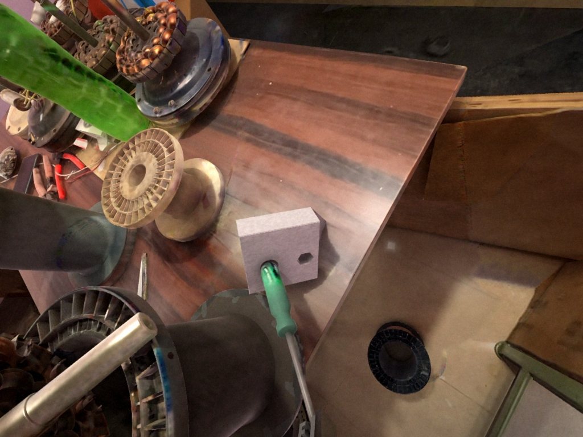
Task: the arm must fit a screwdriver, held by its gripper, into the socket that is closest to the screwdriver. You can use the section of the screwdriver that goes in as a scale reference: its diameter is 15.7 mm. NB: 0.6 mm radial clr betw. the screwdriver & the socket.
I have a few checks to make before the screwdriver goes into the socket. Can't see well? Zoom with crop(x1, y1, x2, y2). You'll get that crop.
crop(230, 240, 330, 340)
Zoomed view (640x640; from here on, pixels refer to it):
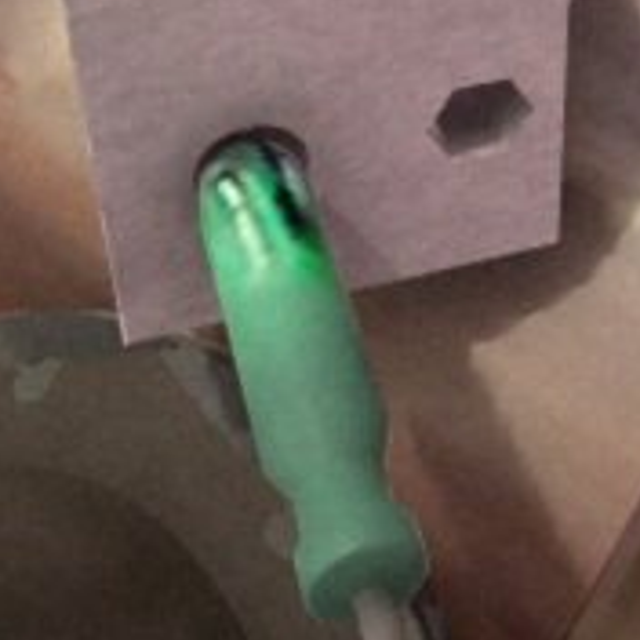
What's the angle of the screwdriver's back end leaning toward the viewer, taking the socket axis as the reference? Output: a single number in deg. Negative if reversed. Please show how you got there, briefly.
If it were straight, the screwdriver would be seen about 45° from end-on
It's seen about 44° from end-on
Its back end leans 45 - 44 = 1° toward the viewer, so its leading end points away from the viewer
Answer: 1
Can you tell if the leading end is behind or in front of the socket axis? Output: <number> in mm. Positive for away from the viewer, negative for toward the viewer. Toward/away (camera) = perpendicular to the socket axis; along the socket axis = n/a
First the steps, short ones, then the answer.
Leading end at x=246, y=168, socket at x=252, y=170
Gap along the axis ≈ 2.3 mm
Pushed straight in, it lands at x=243, y=157
Its miss has a component of 15.4 px toward the viewer
Scale that way ≈ 5.07 px/mm
Offset = 15.4 / 5.07 = 3.0 mm
Answer: -3.0
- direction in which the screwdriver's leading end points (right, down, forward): [-0.28, -0.52, 0.81]
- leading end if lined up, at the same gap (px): x=255, y=182
